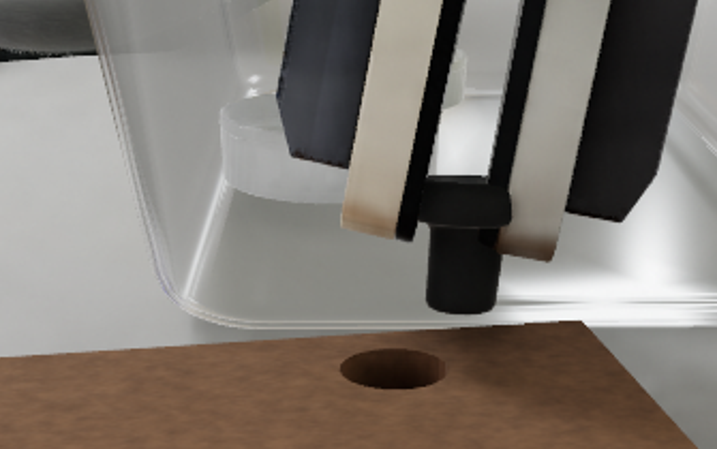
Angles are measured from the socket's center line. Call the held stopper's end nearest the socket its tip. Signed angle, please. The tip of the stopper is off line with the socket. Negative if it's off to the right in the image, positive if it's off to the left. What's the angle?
4°
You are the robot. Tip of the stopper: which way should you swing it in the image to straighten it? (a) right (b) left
a
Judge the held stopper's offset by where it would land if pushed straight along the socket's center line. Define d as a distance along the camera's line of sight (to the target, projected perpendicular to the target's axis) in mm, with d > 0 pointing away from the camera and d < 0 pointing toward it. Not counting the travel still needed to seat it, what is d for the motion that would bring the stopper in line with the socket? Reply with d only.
-7
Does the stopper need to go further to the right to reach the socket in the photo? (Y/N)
N
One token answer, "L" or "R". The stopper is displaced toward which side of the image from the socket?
R
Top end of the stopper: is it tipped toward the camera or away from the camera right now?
away
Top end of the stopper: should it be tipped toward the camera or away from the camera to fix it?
toward
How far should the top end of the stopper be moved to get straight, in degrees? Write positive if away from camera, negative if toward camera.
-8°
